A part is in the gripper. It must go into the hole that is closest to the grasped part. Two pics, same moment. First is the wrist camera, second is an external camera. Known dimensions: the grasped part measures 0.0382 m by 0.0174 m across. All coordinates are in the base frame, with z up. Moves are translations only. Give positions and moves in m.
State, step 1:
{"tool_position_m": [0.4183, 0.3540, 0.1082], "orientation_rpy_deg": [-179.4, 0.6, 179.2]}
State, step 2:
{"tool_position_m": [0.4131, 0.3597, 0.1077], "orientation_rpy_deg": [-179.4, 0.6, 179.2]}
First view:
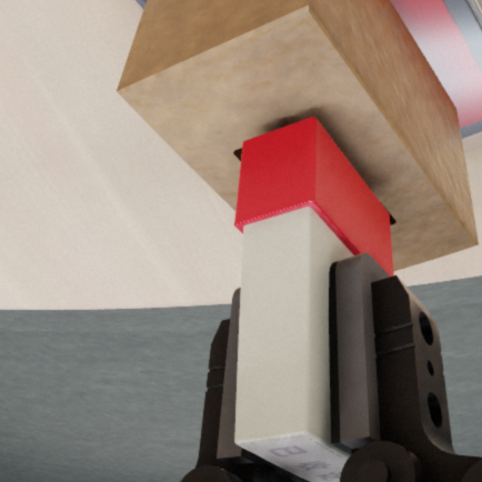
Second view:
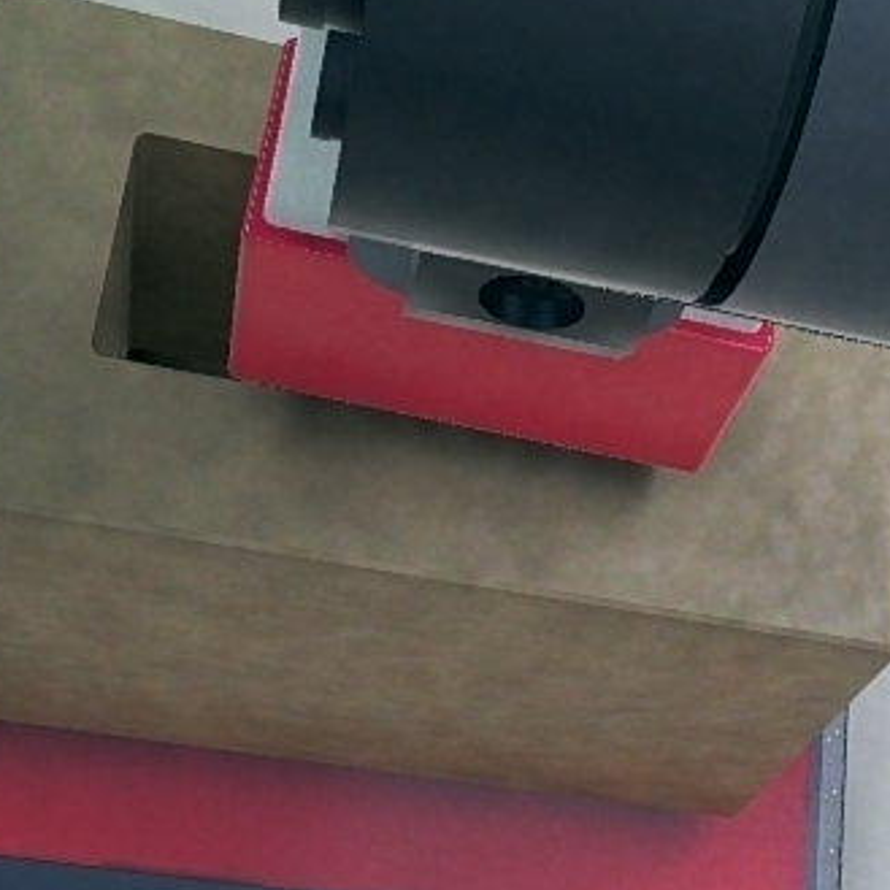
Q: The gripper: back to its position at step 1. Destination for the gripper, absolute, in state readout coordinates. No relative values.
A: [0.4183, 0.3540, 0.1082]

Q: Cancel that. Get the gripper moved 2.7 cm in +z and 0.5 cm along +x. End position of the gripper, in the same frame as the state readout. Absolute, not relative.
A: [0.4181, 0.3597, 0.1347]
